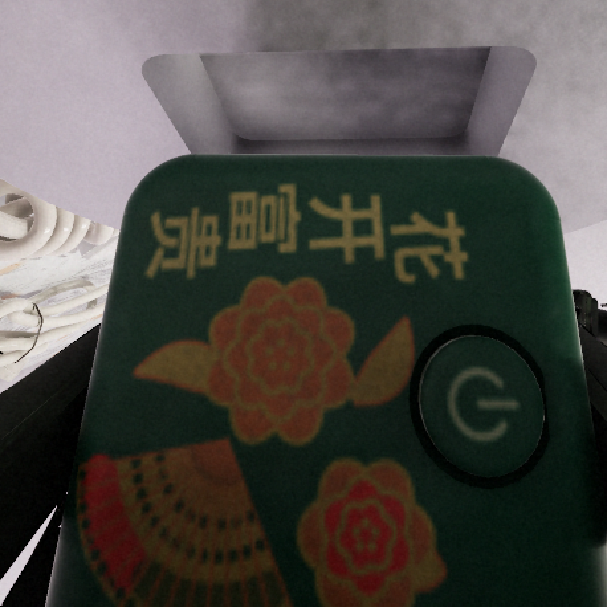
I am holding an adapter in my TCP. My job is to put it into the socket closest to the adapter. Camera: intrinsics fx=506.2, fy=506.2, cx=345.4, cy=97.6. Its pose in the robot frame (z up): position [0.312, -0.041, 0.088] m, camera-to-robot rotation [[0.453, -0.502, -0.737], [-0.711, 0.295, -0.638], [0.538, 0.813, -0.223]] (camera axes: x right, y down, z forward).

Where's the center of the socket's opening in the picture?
(344, 150)
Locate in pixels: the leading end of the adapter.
(345, 196)
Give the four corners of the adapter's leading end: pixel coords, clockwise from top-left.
(158, 146), (524, 148), (455, 225), (244, 223)
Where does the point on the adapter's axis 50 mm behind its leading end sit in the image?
(339, 546)
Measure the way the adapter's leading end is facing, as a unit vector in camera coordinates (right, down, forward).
[0.02, -0.91, 0.42]
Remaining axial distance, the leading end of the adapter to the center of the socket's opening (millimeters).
8.7 mm
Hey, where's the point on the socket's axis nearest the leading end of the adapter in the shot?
(343, 193)
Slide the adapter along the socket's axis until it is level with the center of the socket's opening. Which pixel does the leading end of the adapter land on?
(345, 153)
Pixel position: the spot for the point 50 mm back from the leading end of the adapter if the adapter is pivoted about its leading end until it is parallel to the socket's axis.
(343, 565)
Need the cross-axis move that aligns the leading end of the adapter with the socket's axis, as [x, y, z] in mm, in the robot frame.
[0.9, 0.7, -0.5]
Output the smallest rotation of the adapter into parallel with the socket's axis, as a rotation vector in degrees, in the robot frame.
[-4, 7, -6]
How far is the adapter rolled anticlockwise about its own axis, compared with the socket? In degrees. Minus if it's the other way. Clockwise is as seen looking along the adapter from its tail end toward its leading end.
-1
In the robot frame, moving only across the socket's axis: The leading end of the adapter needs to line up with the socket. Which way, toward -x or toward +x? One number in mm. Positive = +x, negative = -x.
0.9
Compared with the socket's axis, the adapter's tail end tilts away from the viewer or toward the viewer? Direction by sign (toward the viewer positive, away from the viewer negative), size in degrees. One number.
-10
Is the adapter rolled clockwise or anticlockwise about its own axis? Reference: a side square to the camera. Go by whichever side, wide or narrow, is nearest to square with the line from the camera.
anticlockwise
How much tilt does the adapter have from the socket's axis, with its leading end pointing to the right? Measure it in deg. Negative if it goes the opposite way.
1
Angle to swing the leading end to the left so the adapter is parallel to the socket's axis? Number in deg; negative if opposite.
1
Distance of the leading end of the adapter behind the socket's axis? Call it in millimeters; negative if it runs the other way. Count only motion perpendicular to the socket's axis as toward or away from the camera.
1.2
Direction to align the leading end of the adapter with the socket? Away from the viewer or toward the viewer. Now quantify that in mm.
toward, 1.2 mm
